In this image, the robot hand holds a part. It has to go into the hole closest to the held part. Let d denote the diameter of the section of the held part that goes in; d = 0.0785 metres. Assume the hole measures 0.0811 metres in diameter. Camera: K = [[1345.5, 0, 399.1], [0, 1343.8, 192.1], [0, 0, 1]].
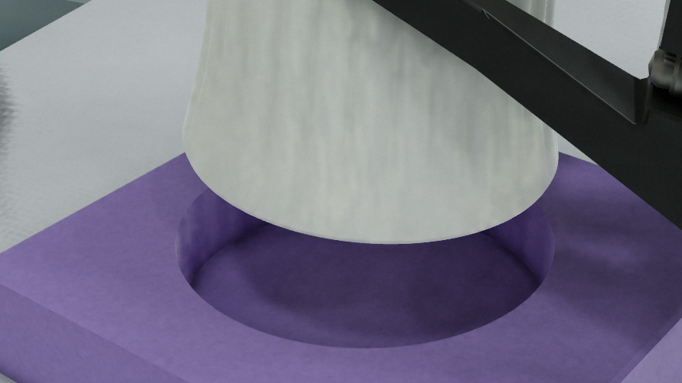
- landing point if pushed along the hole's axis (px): x=370, y=223
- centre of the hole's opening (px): x=365, y=233
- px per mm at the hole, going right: 4.6

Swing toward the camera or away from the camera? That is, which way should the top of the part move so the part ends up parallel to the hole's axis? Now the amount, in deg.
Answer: away, 1°

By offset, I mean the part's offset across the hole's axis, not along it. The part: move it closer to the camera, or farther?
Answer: Closer

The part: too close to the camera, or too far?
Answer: Too far

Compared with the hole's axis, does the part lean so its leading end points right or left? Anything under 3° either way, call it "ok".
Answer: left

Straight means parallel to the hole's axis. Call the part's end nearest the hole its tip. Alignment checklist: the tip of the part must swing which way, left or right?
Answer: right
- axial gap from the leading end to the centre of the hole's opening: 20.2 mm
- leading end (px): x=370, y=141
